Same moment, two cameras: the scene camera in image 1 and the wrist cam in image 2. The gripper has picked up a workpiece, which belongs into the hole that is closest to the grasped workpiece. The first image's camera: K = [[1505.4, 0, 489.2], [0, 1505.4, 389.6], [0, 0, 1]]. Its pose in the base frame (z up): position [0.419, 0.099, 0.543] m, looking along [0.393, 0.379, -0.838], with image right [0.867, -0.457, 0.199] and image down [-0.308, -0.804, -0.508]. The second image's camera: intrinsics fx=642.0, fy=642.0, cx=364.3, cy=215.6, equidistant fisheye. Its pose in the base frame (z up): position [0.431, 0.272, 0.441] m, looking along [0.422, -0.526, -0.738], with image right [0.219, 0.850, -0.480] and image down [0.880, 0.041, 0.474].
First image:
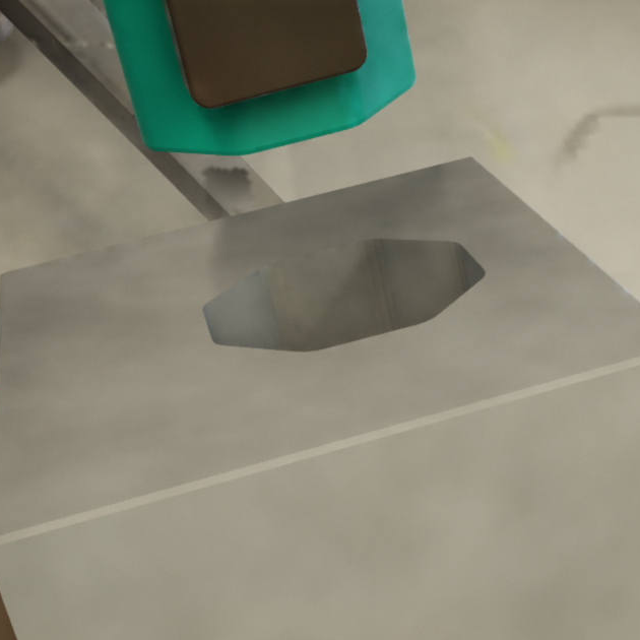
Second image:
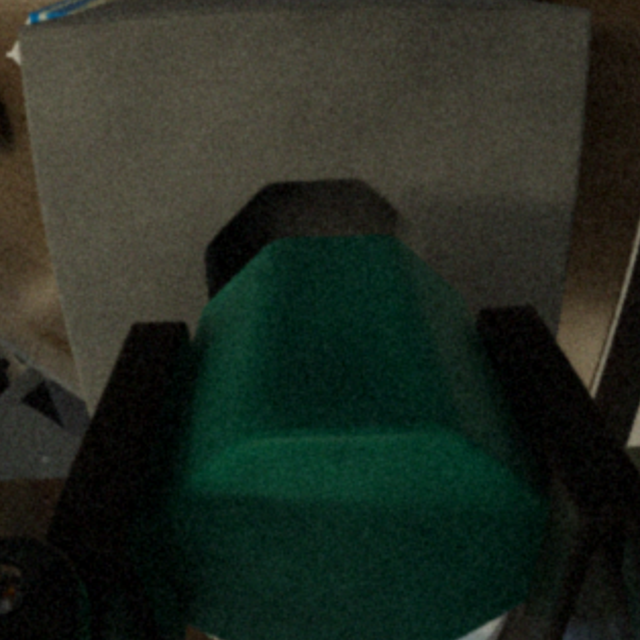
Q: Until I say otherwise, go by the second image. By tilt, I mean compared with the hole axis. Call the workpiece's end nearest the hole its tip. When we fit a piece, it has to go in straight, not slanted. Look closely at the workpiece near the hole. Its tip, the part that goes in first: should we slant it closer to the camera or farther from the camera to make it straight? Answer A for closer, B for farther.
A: A
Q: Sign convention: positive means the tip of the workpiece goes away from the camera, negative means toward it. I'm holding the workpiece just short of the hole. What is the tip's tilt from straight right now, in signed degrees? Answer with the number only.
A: 2
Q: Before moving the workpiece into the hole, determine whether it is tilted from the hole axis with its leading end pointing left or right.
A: Right
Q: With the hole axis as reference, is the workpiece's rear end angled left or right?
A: Left
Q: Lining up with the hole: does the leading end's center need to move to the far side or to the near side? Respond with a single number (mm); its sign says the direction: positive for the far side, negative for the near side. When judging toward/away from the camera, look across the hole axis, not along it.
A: +3.1
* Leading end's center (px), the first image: (275, 101)
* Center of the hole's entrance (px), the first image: (342, 290)
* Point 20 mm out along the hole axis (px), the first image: (311, 157)
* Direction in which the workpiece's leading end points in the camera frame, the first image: [0.16, 0.85, 0.50]
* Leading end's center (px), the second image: (335, 353)
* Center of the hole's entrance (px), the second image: (315, 282)
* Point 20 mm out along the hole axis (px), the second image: (328, 339)
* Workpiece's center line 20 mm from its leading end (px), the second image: (341, 443)
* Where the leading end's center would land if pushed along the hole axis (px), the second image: (315, 267)
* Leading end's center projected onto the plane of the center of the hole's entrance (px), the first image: (320, 295)
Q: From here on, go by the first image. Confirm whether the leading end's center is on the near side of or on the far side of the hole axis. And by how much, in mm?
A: 0.2 mm to the near side
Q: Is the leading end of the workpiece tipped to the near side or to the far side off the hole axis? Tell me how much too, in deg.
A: 5 degrees to the far side
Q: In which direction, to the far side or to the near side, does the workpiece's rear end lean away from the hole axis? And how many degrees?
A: 5 degrees to the near side
